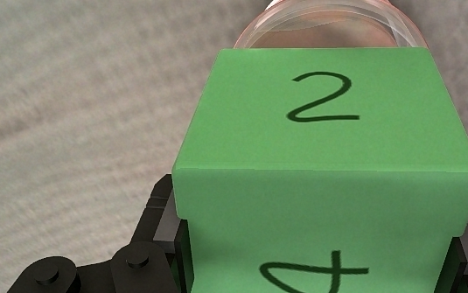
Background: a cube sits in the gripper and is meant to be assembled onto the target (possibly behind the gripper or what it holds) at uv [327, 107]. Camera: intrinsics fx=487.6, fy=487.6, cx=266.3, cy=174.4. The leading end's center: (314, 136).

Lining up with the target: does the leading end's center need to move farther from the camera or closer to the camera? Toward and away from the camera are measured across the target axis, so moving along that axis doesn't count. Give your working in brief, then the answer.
Leading end at (314, 136), target at (327, 107)
Gap along the axis ≈ 9.9 mm
Pushed straight on, it lands at (314, 122)
Its miss has a component of 14.6 px farther from the camera
Scale that way ≈ 2.21 px/mm
Offset = 14.6 / 2.21 = 6.6 mm
=> Closer

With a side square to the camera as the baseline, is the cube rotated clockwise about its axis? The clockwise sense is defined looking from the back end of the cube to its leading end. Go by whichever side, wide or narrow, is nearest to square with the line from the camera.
Yes

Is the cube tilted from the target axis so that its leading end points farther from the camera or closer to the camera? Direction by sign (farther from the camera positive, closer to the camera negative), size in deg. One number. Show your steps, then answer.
If it were straight, the cube would be seen about 34° from end-on
It's seen about 33° from end-on
Its back end leans 34 - 33 = 1° closer to the camera, so its leading end points farther from the camera
=> 1

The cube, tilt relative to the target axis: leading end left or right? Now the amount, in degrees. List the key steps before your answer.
Leading end at (314, 136)
50 mm back along its center line: (313, 228)
If it were straight, that would be at (311, 229)
The difference has a component of 2.1 px right
At about 3.37 px/mm, that's 2.1 / 3.37 = 0.6 mm
Its back end leans asin(0.6 / 50) = 1° that way, so its leading end points left
=> 1° left
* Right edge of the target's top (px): (435, 107)
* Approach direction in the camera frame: [0.09, -0.62, 0.78]
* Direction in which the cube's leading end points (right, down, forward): [0.08, -0.61, 0.79]
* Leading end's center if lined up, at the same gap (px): (327, 121)
